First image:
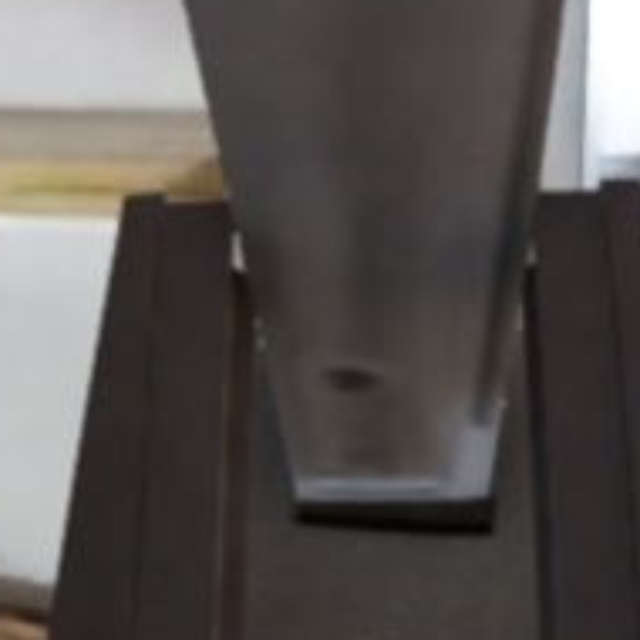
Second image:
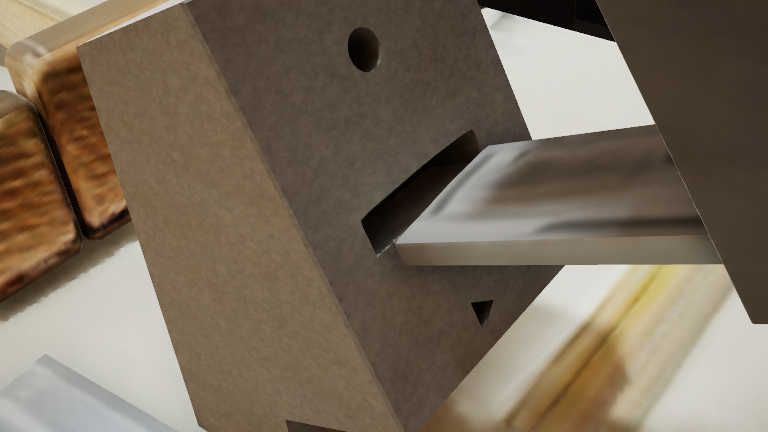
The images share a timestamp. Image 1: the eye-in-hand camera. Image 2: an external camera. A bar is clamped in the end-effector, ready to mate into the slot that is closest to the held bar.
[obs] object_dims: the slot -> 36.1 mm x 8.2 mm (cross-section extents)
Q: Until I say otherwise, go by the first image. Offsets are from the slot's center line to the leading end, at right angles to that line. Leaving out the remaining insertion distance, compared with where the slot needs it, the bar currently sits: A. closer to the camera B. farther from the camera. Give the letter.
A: B

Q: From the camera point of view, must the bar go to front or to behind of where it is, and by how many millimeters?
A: To front, 3.5 mm

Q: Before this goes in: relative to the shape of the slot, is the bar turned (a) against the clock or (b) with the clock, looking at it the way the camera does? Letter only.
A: a

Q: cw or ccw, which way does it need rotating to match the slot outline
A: cw
